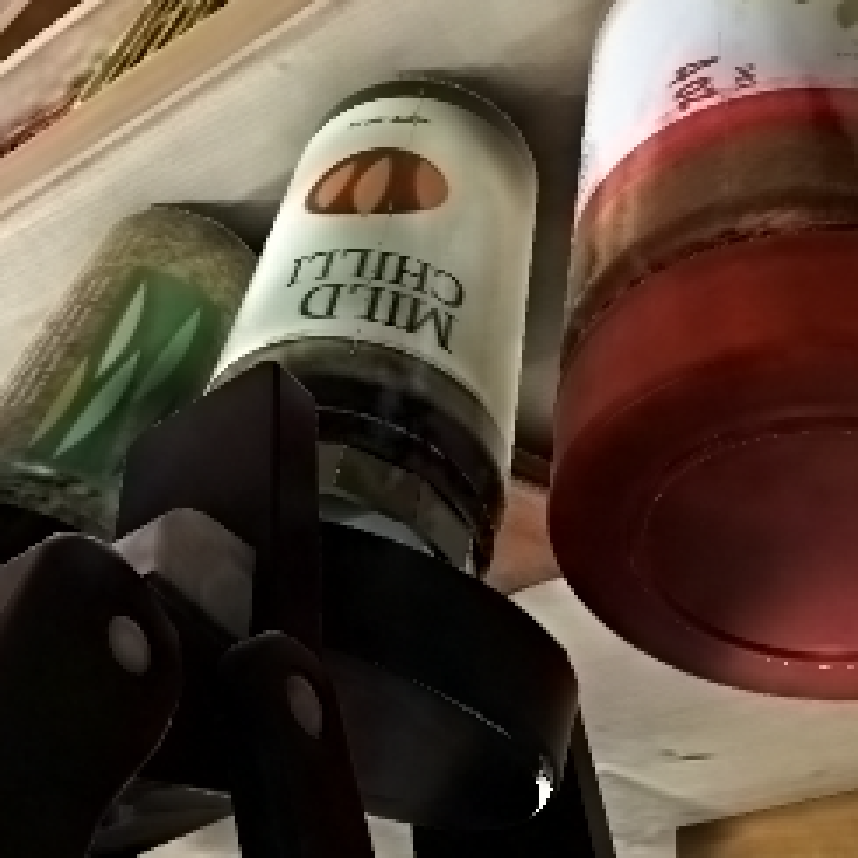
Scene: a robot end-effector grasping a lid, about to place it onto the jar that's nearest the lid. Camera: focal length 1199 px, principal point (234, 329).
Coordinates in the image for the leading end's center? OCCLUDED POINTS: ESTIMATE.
(356, 634)
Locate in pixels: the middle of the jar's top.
(315, 590)
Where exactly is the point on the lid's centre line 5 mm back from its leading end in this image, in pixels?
(343, 675)
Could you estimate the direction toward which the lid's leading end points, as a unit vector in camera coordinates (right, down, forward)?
[0.34, -0.74, 0.57]
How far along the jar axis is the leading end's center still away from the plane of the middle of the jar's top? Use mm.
21.8 mm
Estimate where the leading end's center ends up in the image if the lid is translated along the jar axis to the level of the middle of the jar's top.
(386, 494)
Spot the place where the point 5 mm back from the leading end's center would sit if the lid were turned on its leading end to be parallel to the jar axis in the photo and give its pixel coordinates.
(348, 671)
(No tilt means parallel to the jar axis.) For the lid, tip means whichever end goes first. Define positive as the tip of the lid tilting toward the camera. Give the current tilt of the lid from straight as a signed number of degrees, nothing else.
11.9
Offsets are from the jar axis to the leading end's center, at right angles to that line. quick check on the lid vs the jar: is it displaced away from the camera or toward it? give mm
toward the camera, 22.7 mm
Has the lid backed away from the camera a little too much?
No
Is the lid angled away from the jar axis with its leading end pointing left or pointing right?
right
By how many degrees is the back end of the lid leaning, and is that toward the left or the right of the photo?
4.8°, toward the left.
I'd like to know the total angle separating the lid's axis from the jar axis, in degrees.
12.8
